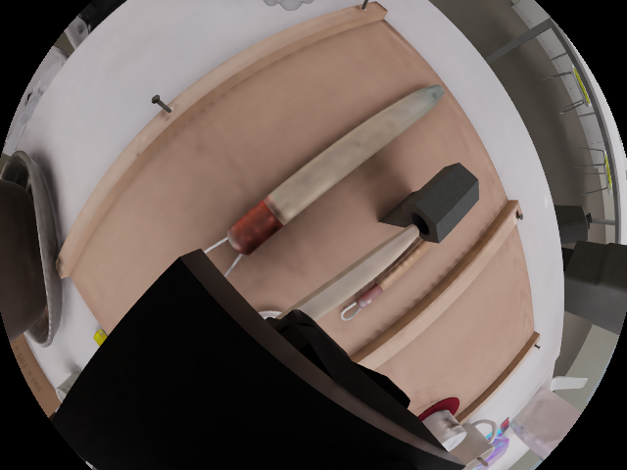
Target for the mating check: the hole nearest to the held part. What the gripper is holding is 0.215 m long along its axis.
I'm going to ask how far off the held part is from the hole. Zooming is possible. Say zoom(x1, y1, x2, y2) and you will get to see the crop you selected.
zoom(330, 170, 450, 290)
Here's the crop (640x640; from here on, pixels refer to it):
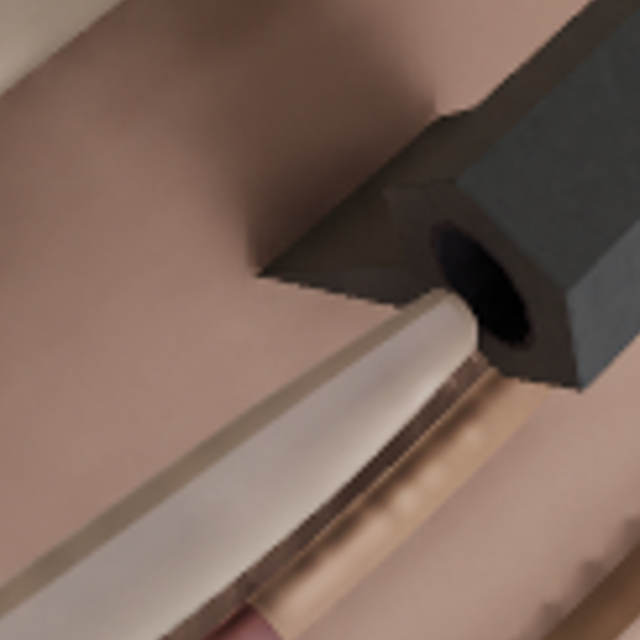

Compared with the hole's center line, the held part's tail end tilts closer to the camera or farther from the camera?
farther

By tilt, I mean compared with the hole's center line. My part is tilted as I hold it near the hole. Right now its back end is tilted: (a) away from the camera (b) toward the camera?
a

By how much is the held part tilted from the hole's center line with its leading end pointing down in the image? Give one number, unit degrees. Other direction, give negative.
3
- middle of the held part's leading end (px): (463, 311)
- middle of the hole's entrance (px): (482, 288)
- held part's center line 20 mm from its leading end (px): (312, 436)
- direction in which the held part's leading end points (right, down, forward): [0.79, -0.61, -0.09]
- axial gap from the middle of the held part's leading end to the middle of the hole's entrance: 3.0 mm
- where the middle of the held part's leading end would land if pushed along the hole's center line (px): (483, 292)
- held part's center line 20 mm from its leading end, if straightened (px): (321, 441)
